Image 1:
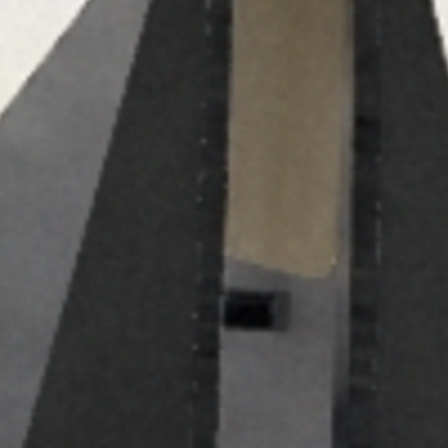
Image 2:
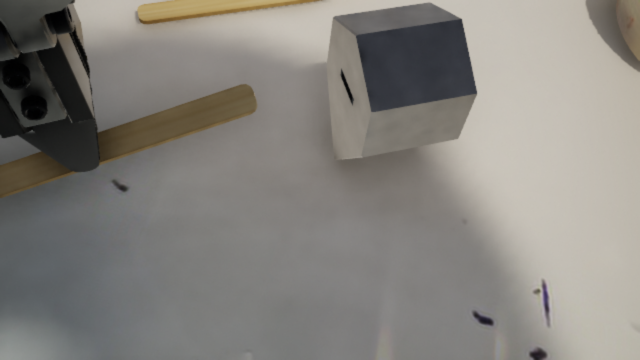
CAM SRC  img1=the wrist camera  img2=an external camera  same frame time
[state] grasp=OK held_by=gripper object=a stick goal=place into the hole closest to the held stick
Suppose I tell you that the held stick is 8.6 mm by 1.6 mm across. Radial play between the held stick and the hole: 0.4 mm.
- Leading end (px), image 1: (265, 253)
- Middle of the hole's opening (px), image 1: (207, 308)
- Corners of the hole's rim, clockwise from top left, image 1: (141, 288), (274, 294), (273, 328), (139, 322)
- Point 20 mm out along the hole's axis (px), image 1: (205, 287)
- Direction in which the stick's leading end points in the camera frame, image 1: [-0.05, 0.46, 0.89]
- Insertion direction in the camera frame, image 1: [-0.04, 0.22, 0.97]
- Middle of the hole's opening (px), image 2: (346, 86)
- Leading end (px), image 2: (255, 96)
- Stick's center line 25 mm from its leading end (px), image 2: (168, 125)
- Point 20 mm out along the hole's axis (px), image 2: (276, 98)
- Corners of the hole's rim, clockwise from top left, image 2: (342, 71), (352, 96), (351, 102), (341, 77)
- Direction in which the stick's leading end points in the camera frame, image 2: [0.95, -0.32, 0.01]
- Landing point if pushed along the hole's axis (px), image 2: (342, 81)
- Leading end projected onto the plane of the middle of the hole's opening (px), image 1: (259, 283)
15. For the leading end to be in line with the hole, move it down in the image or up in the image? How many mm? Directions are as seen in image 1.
1.7 mm down
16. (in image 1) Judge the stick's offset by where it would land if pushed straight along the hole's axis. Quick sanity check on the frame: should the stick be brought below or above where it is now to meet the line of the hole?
Below
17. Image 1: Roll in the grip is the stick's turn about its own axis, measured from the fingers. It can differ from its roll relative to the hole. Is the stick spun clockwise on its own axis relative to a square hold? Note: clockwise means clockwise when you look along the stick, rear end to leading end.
Yes
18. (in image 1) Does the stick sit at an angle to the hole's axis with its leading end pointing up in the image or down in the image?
Down
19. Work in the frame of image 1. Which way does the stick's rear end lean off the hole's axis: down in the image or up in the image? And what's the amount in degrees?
14° up
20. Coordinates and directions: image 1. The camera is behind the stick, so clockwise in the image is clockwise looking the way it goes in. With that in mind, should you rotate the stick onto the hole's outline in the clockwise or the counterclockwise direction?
Rotate it in the counterclockwise direction.
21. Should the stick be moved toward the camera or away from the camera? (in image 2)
toward the camera
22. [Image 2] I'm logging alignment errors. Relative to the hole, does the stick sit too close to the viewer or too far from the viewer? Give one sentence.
It sits too far from the viewer.
